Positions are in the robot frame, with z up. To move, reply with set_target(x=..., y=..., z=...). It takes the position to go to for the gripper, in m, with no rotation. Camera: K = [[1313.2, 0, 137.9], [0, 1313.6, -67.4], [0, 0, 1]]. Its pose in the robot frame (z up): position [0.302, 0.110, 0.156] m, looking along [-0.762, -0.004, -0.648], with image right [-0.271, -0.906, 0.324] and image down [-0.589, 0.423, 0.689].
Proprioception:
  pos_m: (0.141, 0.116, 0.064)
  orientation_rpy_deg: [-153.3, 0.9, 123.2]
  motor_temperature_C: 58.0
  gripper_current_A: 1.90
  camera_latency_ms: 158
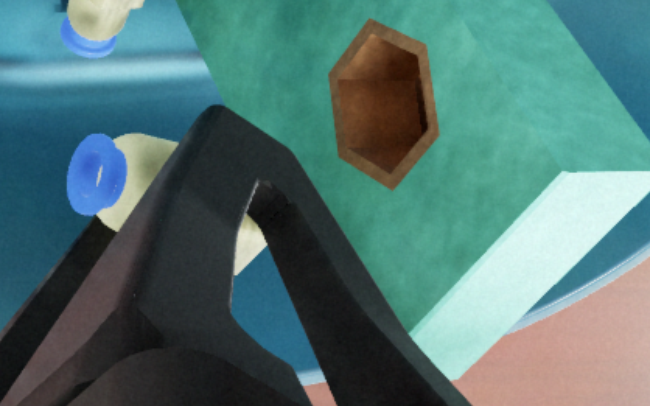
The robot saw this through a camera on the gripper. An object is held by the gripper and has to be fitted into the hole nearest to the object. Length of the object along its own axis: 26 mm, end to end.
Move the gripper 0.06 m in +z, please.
set_target(x=0.141, y=0.116, z=0.124)
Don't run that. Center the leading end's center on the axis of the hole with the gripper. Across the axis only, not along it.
set_target(x=0.152, y=0.106, z=0.057)
